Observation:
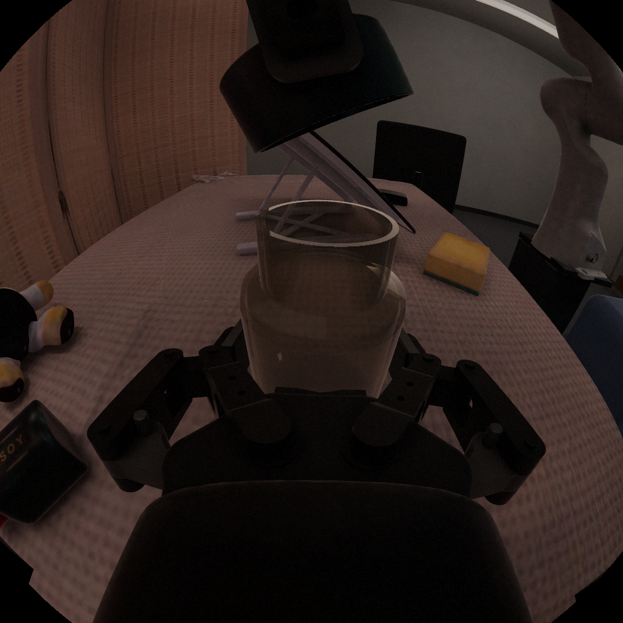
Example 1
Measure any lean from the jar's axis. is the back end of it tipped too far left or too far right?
left
